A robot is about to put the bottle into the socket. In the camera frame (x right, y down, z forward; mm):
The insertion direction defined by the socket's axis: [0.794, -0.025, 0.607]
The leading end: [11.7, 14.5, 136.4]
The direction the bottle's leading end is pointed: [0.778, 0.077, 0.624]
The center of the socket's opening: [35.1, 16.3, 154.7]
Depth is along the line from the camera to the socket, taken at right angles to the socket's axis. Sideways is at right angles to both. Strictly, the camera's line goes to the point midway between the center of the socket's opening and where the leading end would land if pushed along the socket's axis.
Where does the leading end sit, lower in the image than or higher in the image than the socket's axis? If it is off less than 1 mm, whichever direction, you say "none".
Higher
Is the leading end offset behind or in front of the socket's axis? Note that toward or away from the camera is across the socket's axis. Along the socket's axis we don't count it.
In front
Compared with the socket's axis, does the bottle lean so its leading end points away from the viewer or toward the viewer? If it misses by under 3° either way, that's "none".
none
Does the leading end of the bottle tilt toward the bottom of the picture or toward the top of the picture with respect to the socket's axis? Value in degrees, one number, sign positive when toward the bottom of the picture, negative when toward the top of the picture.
6
